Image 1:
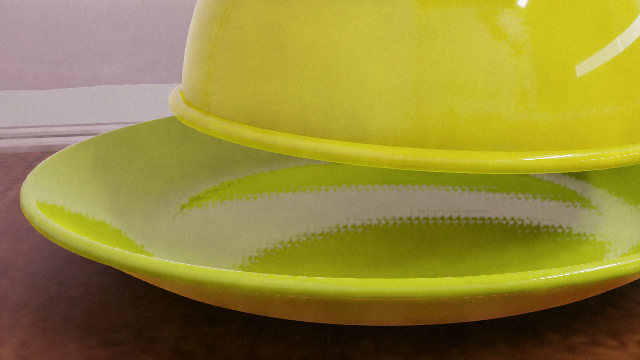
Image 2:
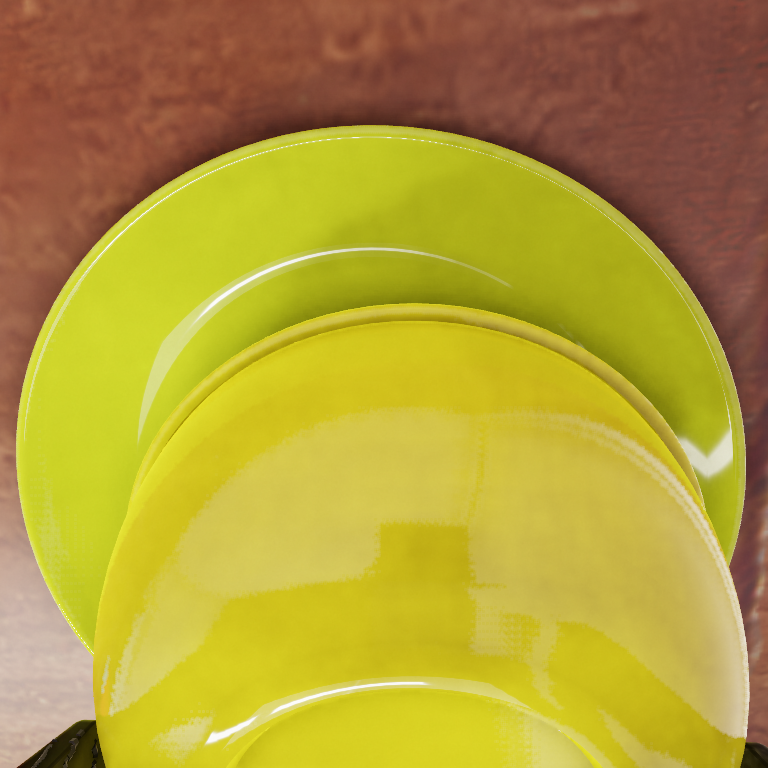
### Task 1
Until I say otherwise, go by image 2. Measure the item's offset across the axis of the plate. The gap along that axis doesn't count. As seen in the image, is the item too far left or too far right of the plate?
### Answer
Too far right
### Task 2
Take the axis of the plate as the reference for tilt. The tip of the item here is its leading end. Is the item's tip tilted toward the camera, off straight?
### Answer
Yes.
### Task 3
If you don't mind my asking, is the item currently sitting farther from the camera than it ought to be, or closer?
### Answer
farther
